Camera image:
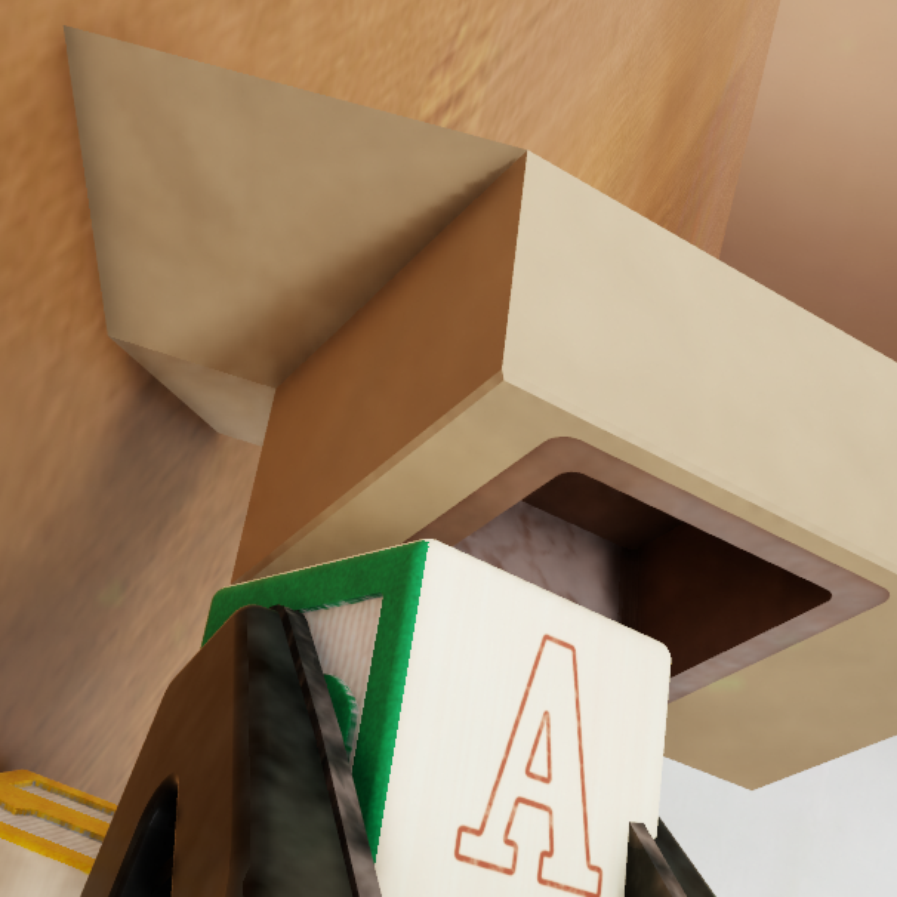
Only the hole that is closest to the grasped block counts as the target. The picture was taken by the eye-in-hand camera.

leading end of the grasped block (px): (441, 613)
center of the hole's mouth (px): (602, 596)
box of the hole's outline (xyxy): [377, 467, 840, 698]
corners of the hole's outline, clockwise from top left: (377, 597), (569, 467), (840, 595), (627, 698)
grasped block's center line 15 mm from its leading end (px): (414, 784)
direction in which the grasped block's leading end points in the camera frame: [0.13, -0.87, 0.47]
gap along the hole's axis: 7.3 mm
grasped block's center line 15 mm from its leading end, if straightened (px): (420, 775)
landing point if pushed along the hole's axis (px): (451, 542)
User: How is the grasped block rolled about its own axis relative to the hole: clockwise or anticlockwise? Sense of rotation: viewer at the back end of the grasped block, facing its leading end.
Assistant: clockwise
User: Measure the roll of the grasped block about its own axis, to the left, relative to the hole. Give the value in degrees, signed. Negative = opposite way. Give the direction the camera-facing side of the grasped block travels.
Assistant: -11
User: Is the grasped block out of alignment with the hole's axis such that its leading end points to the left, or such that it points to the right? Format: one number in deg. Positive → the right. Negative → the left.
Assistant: 2
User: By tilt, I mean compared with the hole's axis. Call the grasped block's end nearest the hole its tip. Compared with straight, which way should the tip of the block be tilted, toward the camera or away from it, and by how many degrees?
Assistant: Away from the camera, 10°
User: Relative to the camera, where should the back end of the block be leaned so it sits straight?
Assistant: Toward the camera
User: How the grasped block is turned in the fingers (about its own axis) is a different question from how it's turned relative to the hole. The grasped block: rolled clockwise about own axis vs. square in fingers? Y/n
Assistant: yes
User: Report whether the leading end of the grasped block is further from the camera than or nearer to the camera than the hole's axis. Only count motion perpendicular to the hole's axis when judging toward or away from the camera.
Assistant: nearer
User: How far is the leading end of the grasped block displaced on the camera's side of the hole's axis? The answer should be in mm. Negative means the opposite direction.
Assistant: 7.4
